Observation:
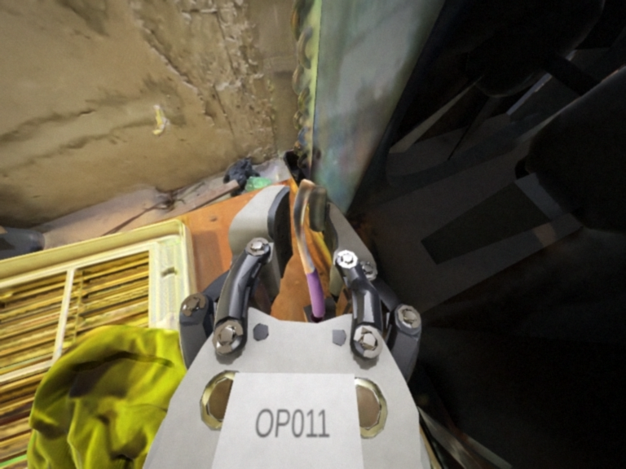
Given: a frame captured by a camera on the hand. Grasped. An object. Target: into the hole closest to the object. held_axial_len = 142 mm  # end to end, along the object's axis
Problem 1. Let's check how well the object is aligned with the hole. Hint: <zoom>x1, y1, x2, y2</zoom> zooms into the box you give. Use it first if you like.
<zoom>260, 250, 360, 350</zoom>
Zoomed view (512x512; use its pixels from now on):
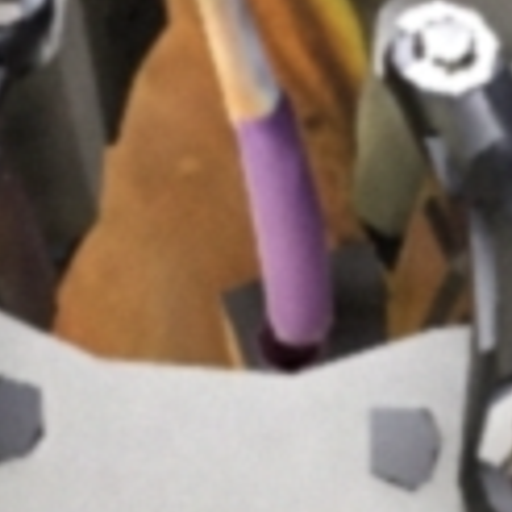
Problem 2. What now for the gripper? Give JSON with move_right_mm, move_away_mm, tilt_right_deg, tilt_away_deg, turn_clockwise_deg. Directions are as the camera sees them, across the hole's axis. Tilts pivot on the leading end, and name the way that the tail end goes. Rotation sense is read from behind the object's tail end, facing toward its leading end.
{"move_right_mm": -2.6, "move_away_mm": -4.1, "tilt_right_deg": 0, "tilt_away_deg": -1, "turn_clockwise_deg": 0}
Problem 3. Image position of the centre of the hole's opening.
[290, 339]
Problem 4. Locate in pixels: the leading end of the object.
[301, 318]
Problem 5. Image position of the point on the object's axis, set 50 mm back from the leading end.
[283, 156]
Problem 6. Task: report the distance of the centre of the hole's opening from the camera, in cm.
21.8 cm
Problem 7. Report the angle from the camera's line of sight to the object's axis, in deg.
31.4°
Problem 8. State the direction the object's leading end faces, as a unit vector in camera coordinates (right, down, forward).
[0.08, 0.79, 0.60]
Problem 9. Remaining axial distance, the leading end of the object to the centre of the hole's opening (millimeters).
0.5 mm
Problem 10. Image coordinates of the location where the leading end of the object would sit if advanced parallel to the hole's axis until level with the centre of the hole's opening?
[301, 319]
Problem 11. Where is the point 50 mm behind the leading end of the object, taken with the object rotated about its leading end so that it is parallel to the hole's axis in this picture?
[284, 162]
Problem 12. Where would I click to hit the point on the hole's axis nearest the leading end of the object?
[290, 338]
